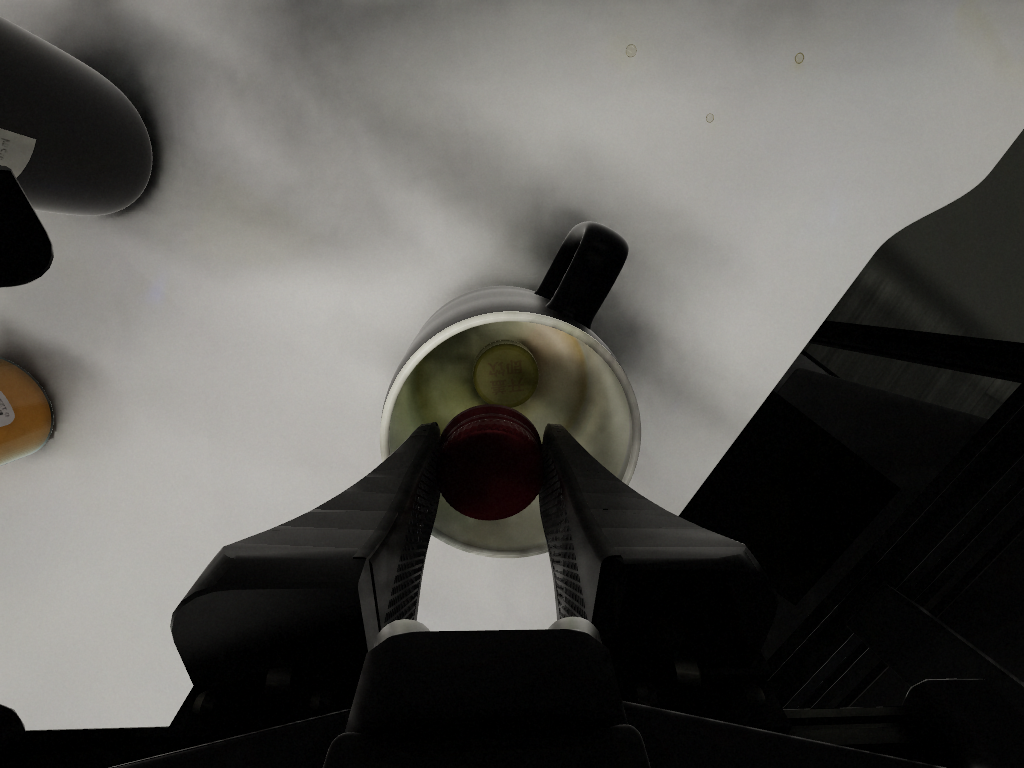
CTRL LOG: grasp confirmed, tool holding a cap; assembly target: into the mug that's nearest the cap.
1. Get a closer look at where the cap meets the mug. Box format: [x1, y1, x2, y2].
[250, 110, 730, 590]
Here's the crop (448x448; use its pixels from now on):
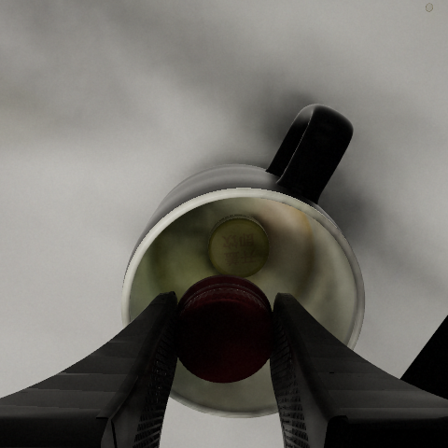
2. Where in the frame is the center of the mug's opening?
(245, 312)
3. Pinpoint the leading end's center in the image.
(224, 319)
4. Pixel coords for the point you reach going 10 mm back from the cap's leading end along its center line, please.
(224, 336)
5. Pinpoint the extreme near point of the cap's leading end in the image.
(219, 274)
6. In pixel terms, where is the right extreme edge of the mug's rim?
(359, 301)
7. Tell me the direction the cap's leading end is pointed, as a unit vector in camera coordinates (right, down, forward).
[-0.06, -0.32, 0.95]
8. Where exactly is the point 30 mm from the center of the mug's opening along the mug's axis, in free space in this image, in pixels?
(252, 358)
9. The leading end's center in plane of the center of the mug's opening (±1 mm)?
no
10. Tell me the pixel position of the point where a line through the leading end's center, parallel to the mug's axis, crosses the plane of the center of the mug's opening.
(224, 313)
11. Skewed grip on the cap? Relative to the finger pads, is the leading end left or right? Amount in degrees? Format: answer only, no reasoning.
left, 1 degree
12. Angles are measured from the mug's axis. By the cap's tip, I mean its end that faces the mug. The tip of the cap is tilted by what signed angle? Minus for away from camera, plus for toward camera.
+5°
